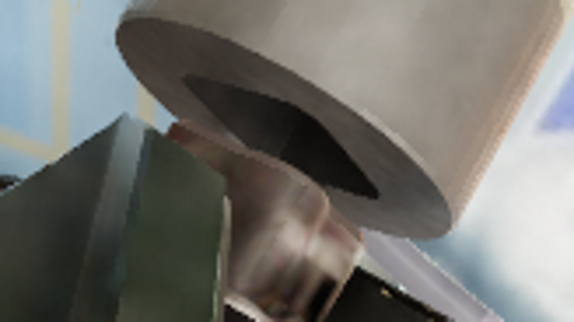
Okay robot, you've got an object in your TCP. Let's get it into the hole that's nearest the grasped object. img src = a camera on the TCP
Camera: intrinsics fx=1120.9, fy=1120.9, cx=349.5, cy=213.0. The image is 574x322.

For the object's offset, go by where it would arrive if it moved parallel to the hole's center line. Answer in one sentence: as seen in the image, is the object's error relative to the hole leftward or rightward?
Its error is rightward.
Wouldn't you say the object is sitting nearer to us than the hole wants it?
Yes
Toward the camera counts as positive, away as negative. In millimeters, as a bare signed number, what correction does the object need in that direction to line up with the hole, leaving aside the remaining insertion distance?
-2.4
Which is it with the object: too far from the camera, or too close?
Too close to the camera, 2.4 mm.
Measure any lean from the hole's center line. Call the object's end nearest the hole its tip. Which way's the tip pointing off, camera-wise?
Toward the camera.
